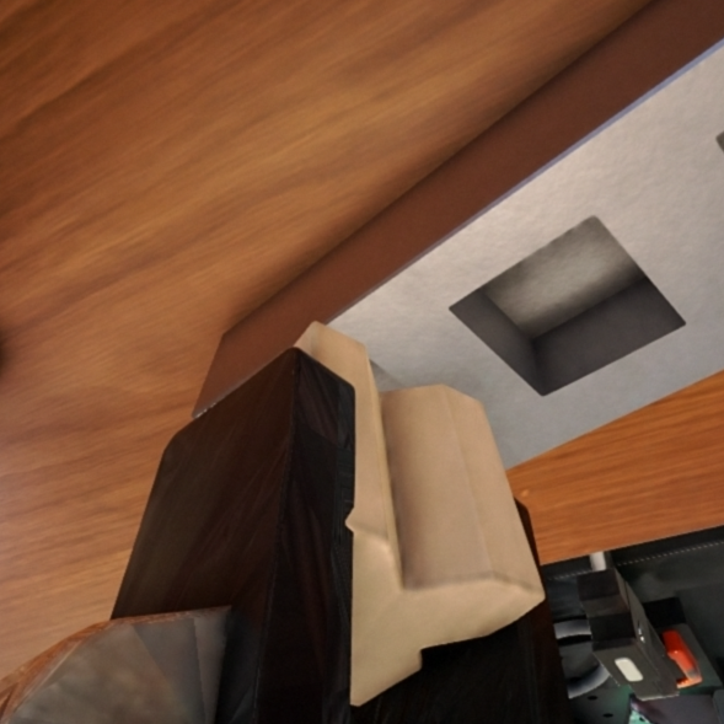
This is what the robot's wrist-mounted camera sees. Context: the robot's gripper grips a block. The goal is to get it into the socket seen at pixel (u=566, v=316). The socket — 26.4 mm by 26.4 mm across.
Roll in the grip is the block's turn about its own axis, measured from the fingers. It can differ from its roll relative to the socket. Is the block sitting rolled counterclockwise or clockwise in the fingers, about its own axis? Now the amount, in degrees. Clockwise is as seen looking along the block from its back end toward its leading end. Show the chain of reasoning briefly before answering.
Across its leading end, its midline runs from (258, 388) to (422, 460)
Square in the fingers, that would run from (269, 376) to (411, 470)
So it's rolled about 11° counterclockwise
So: Counterclockwise, 11°
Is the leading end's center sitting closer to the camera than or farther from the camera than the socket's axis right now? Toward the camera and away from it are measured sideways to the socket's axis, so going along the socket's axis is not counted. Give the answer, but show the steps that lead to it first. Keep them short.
Leading end at (345, 426), socket at (566, 316)
Gap along the axis ≈ 26.6 mm
Pushed straight in, it lands at (363, 292)
Its miss has a component of 37.7 px closer to the camera
Scale that way ≈ 5.03 px/mm
Offset = 37.7 / 5.03 = 7.5 mm
So: Closer
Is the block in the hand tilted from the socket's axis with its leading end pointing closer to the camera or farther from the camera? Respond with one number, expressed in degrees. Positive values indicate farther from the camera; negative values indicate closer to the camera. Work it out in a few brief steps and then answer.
If it were straight, the block would be seen about 50° from end-on
It's seen about 46° from end-on
Its back end leans 50 - 46 = 4° closer to the camera, so its leading end points farther from the camera
So: +4
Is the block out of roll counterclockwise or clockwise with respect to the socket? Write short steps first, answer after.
Across its leading end, its midline runs from (258, 388) to (422, 460)
Matched to the socket, that would run from (270, 375) to (410, 470)
So it's rolled about 11° counterclockwise
So: Counterclockwise
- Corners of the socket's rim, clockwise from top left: (446, 307), (596, 211), (687, 324), (543, 398)
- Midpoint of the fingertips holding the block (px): (356, 469)
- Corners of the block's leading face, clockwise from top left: (315, 315), (483, 402), (368, 512), (207, 451)
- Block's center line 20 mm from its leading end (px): (355, 580)
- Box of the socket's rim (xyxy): [446, 211, 687, 398]
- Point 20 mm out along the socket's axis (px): (593, 414)
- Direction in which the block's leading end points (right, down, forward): [-0.10, -0.56, 0.82]
